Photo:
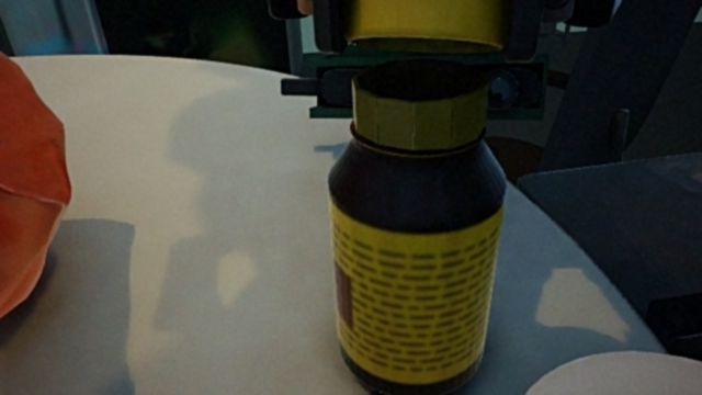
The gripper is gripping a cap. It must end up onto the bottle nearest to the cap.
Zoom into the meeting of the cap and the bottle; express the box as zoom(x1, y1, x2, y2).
zoom(310, 0, 540, 230)
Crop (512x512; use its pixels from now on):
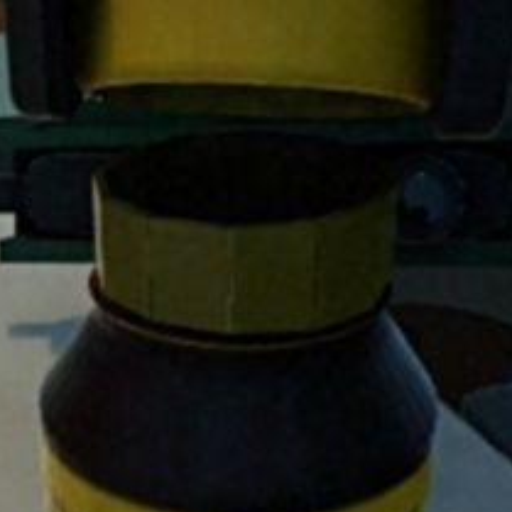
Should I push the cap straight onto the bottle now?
No. Tilt the cap's back end 2° left and 20° to the near side, pivoting on its bottom. Then push it straight on.
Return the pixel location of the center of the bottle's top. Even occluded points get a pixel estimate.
(243, 173)
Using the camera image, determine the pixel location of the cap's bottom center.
(251, 104)
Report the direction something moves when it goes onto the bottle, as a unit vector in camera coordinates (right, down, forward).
[0.03, 0.86, 0.52]
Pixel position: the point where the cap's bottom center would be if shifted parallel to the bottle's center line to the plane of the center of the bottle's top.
(248, 174)
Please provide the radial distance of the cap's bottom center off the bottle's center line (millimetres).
1 mm
